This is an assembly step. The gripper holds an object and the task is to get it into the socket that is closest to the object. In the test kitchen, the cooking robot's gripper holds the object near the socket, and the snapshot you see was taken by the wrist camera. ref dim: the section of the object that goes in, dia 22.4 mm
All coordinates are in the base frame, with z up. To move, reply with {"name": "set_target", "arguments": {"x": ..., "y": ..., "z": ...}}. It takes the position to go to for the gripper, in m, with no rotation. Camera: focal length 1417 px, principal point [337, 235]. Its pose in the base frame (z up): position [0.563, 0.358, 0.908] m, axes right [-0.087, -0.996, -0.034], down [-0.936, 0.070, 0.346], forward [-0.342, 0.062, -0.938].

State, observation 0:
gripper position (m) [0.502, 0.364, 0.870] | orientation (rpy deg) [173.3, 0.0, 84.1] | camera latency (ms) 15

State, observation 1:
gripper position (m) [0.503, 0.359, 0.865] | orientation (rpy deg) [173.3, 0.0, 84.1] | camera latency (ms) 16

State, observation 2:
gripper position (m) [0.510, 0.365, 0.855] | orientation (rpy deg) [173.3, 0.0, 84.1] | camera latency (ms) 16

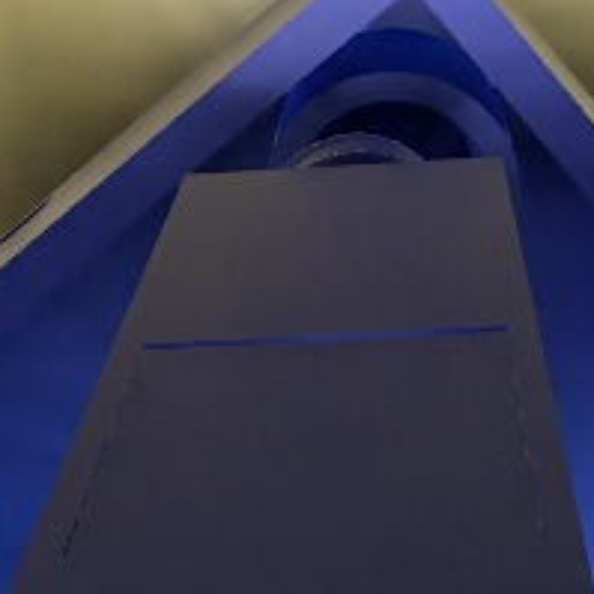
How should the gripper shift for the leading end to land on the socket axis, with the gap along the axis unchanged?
{"name": "set_target", "arguments": {"x": 0.507, "y": 0.361, "z": 0.855}}

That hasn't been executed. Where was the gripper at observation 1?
[0.503, 0.359, 0.865]

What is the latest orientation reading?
[173.3, 0.0, 84.1]
